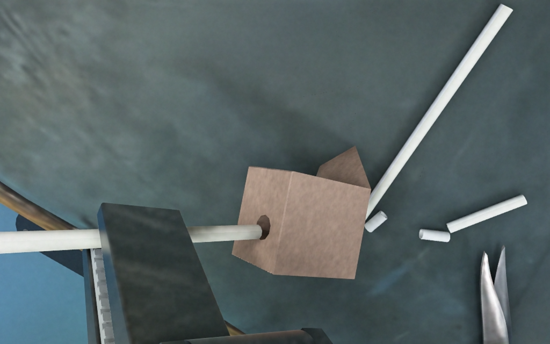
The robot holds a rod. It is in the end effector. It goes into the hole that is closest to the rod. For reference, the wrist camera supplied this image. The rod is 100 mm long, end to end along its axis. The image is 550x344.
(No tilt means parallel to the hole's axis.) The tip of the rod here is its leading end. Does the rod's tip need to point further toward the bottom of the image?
Yes
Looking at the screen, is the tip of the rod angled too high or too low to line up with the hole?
Too high
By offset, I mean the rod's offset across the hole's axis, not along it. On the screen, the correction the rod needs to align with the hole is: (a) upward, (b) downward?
(a) upward
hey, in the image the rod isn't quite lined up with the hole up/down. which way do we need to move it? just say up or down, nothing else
up
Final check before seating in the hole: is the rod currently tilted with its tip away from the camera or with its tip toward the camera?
It is tilted with its tip 6.9° away from the camera.
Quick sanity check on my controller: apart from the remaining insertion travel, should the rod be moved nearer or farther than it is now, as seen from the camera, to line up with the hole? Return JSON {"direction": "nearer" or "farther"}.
{"direction": "nearer"}
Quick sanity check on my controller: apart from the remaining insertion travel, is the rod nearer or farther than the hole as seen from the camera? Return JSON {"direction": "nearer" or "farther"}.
{"direction": "farther"}
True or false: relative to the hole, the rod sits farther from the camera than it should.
True
